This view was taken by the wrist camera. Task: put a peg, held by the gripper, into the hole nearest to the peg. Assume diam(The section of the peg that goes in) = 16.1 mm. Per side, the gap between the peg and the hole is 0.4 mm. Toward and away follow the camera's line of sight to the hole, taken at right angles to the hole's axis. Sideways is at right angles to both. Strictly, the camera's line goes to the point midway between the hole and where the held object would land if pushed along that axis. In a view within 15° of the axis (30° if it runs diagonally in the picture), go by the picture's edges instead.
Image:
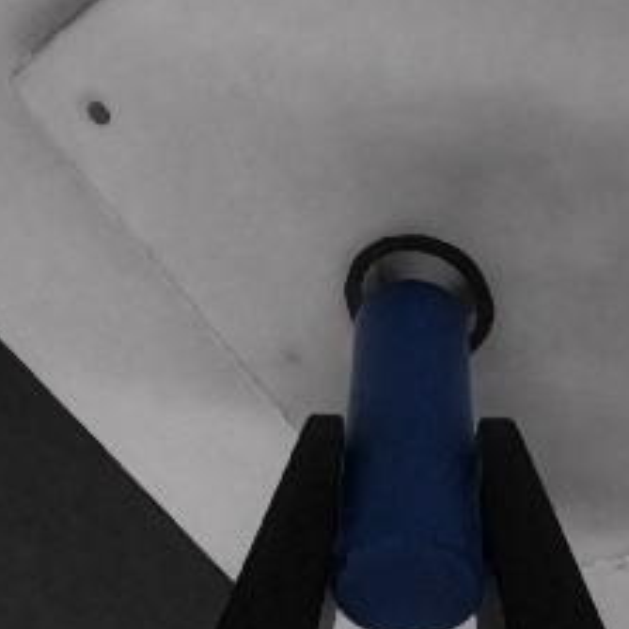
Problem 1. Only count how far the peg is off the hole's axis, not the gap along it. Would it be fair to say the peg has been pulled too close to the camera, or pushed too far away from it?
pushed
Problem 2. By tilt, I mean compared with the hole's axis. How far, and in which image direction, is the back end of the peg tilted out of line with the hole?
13° to the right
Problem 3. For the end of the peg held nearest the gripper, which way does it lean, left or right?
right
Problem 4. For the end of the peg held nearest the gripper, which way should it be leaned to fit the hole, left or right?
left
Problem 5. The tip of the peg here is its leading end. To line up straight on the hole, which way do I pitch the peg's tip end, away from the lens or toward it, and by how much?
Toward the lens, 6°
